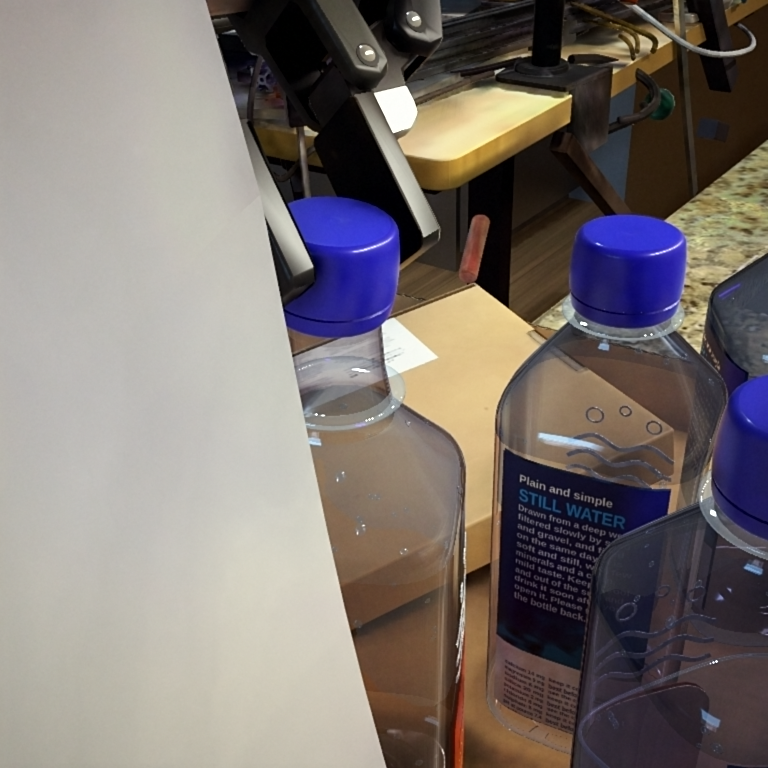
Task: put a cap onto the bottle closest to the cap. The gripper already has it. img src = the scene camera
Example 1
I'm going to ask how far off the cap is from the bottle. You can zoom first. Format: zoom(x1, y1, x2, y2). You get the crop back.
zoom(240, 210, 460, 430)
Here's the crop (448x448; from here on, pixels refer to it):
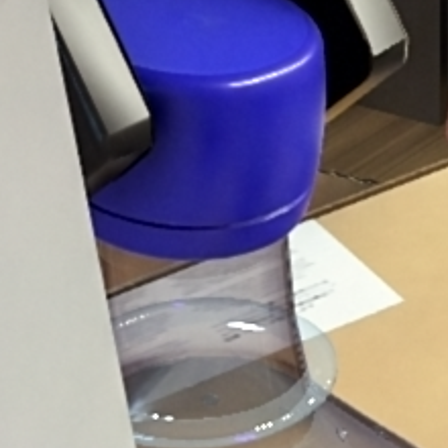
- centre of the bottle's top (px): [190, 231]
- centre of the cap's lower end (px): [182, 195]
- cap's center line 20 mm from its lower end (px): [191, 36]
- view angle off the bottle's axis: 63 degrees
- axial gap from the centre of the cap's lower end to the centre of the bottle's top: 4.7 mm
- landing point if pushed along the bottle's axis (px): [185, 232]
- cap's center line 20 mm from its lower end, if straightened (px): [170, 31]

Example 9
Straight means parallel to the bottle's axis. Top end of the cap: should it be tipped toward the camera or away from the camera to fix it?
away

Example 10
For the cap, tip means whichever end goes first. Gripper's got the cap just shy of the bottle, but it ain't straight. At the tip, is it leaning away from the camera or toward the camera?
Away

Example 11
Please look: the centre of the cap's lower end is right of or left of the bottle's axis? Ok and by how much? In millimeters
left, 0.6 mm

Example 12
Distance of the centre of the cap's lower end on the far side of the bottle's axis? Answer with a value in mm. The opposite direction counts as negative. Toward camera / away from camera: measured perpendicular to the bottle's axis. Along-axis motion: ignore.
-0.2

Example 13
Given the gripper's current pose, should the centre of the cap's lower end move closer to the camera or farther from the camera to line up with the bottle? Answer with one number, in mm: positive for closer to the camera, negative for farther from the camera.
-0.2
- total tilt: 8 degrees
